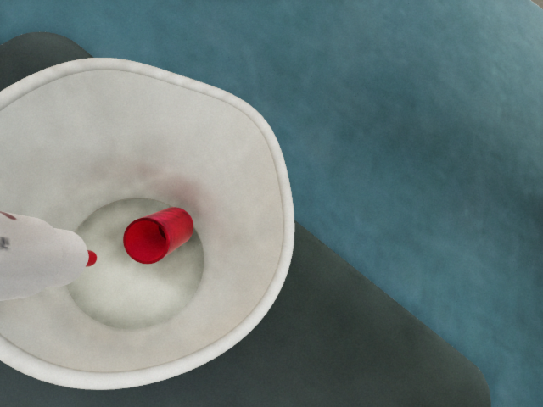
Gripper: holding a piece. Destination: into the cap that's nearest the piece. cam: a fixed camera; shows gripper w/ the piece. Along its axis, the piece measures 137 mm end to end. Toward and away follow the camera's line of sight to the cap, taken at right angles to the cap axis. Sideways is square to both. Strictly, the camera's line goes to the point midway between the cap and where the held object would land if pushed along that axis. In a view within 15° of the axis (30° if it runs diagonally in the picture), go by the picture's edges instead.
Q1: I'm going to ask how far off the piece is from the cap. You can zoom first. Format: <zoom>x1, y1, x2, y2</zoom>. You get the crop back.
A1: <zoom>20, 120, 260, 360</zoom>
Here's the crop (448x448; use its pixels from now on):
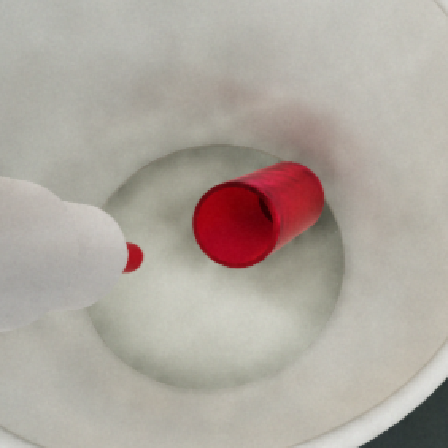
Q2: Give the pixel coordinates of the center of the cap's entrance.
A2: (235, 225)
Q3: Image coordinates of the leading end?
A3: (133, 258)
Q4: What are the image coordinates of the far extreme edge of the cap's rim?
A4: (201, 241)
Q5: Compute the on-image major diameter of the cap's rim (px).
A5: 78 px
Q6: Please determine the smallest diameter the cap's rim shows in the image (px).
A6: 74 px
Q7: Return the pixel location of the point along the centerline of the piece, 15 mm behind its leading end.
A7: (62, 256)
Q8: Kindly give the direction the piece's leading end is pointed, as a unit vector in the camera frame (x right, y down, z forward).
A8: [0.02, 0.17, 0.99]
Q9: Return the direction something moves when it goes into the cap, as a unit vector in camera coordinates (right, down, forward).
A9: [0.04, -0.10, 0.99]
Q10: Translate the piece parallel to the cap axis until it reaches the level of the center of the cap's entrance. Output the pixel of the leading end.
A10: (224, 215)
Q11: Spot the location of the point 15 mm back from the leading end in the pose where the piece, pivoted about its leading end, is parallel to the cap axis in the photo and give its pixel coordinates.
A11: (58, 292)
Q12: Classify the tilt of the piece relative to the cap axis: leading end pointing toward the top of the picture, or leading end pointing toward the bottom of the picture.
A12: down
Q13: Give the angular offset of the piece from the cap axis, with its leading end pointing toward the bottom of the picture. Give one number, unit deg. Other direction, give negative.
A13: 13
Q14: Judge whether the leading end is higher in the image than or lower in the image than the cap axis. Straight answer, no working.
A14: higher
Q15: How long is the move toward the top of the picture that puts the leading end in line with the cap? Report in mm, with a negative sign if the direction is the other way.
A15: -2.4
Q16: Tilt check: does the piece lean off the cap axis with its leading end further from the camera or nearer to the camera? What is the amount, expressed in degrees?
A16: further, 8°
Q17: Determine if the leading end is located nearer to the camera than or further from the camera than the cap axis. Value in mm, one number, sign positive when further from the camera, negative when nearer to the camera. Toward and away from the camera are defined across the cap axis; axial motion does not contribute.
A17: 0.9
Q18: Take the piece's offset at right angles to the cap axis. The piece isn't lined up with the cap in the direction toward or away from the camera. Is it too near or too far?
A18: Too far
